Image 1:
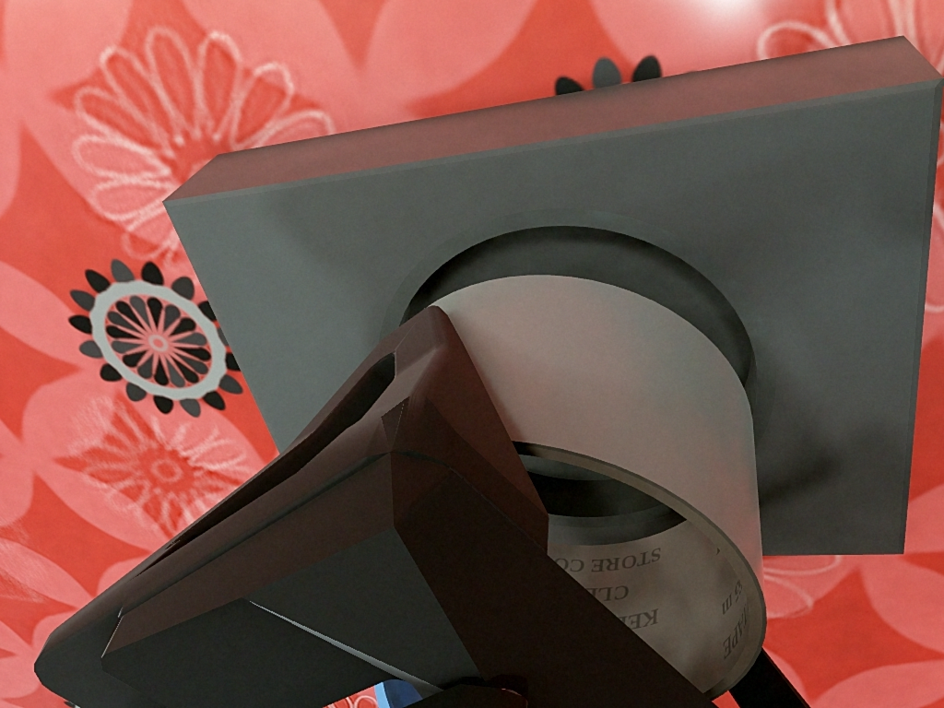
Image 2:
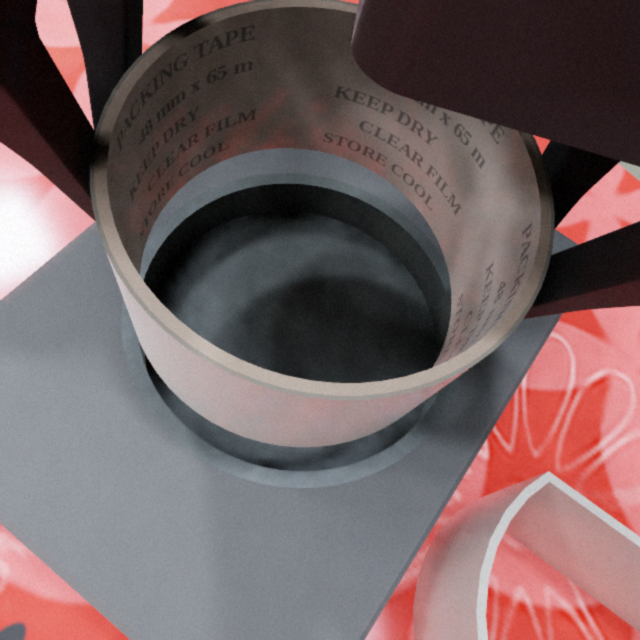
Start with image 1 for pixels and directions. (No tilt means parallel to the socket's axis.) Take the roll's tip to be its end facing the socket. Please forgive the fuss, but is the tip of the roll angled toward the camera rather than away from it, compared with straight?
Yes
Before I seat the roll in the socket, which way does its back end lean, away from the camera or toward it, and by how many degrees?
Away from the camera, by 4 degrees.
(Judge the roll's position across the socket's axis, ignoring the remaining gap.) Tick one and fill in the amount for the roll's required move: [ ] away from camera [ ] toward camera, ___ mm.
Away from camera, 1.4 mm
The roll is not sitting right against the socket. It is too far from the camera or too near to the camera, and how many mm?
Too near to the camera, by 1.4 mm.
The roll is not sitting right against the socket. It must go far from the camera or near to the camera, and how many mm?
Far from the camera, by 1.4 mm.
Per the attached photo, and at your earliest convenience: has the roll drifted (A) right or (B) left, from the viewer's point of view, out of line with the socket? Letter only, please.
B
